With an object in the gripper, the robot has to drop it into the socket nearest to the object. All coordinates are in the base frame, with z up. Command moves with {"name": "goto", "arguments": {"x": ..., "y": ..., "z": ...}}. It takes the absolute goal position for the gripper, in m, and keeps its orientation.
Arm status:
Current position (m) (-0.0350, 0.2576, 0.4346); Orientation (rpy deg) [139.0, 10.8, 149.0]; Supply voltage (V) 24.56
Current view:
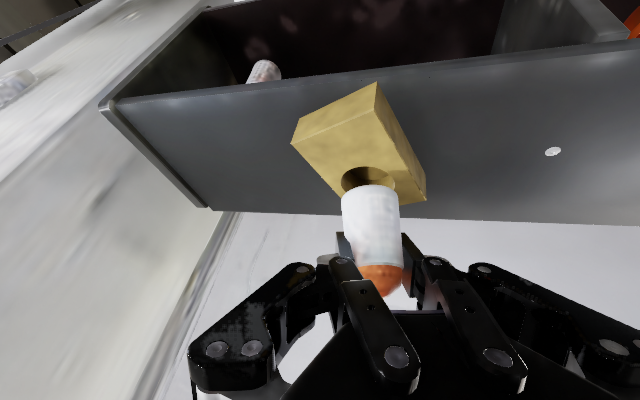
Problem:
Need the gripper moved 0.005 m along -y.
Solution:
{"name": "goto", "arguments": {"x": -0.0350, "y": 0.2526, "z": 0.4346}}

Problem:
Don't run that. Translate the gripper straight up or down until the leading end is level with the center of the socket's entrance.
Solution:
{"name": "goto", "arguments": {"x": -0.0350, "y": 0.2576, "z": 0.4192}}
